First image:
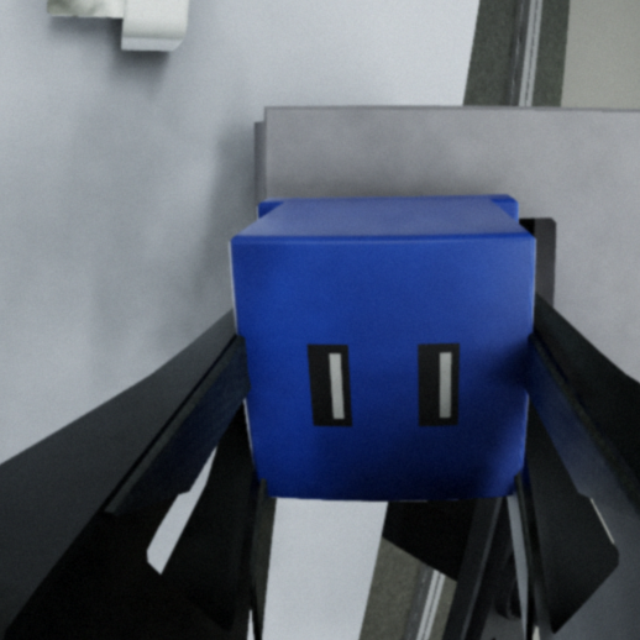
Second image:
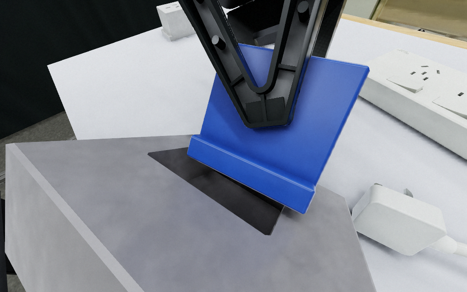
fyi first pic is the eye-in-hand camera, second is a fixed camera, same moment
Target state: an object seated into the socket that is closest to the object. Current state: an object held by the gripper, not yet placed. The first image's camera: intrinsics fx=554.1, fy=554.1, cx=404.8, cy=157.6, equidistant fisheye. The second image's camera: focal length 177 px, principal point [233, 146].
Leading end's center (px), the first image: [389, 297]
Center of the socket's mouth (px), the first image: [434, 322]
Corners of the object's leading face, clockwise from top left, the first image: [265, 196], [511, 193], [506, 384], [278, 386]
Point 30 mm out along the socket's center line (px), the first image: [445, 370]
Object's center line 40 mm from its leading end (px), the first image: [384, 375]
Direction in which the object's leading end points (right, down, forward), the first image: [-0.01, -0.06, 1.00]
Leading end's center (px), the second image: [259, 166]
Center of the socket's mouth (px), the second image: [237, 169]
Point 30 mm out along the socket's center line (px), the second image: [263, 102]
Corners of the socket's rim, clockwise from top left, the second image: [145, 153], [224, 142], [297, 179], [269, 238]
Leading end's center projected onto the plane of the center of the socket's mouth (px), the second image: [257, 171]
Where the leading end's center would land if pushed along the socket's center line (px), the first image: [389, 295]

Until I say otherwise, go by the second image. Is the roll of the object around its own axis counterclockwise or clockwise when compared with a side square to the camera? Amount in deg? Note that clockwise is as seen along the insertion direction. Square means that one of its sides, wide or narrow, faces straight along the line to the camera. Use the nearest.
Clockwise, 12 deg

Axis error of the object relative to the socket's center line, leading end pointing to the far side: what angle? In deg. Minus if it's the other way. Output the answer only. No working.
-1

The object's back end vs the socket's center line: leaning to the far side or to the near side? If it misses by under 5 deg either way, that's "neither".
neither

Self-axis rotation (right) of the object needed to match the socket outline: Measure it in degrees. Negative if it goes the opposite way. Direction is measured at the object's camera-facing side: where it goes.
-1

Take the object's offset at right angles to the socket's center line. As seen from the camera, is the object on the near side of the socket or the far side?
far

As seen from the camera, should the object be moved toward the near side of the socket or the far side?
near

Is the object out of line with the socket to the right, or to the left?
right

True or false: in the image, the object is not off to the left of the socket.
True

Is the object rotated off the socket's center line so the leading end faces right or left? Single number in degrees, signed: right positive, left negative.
+3

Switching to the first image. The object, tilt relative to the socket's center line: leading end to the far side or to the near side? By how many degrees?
Near side, 3 deg

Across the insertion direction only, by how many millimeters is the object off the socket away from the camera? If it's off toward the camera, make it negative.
-7.5 mm

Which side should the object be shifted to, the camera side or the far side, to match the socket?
The far side, 7.5 mm.
